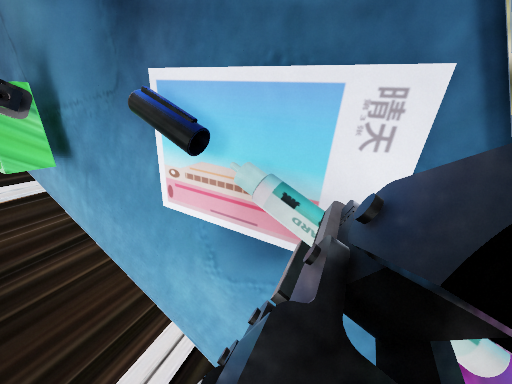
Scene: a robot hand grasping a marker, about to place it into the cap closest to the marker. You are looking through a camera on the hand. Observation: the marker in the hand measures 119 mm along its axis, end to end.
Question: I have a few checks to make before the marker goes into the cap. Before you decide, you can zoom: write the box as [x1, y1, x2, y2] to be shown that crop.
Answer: [130, 70, 310, 250]
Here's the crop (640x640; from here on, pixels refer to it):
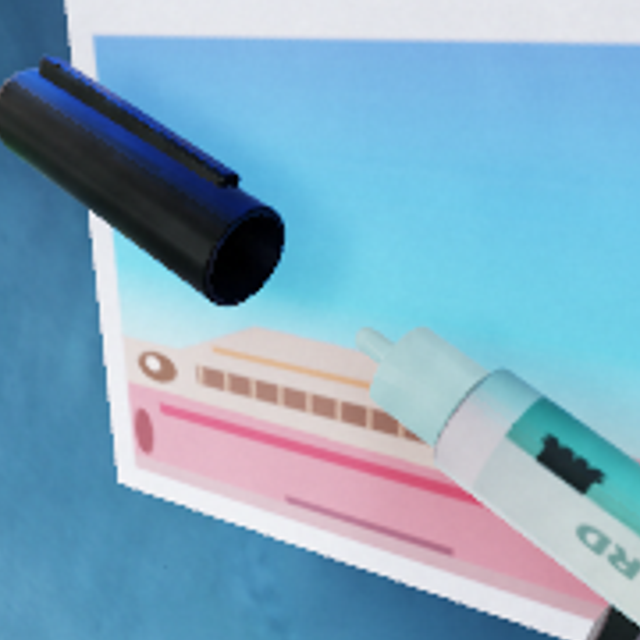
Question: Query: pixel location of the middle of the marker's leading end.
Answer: x=358, y=332
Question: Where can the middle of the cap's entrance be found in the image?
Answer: x=247, y=259
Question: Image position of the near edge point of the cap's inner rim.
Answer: x=222, y=242
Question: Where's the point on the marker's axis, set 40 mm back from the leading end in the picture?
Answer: x=594, y=509
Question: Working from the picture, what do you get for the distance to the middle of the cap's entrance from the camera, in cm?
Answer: 11.0 cm
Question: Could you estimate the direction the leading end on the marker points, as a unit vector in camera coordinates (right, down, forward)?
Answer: [-0.77, -0.59, 0.25]
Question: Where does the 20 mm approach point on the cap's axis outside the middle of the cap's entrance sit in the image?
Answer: x=354, y=332
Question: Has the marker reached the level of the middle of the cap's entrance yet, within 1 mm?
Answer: No
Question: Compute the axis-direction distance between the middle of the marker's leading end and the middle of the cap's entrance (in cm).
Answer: 2.04 cm
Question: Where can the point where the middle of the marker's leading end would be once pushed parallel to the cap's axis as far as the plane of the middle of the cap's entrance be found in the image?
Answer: x=249, y=258
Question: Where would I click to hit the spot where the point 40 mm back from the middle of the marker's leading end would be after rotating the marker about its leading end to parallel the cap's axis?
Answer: x=602, y=499
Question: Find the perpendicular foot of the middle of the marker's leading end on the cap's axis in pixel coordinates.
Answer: x=356, y=333
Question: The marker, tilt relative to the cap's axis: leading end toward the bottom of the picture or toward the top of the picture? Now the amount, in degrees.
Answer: Up, 2°
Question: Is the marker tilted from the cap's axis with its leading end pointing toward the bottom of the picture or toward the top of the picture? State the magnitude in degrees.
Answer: Up, 2°
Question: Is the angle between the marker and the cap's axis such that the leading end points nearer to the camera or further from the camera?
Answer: Further
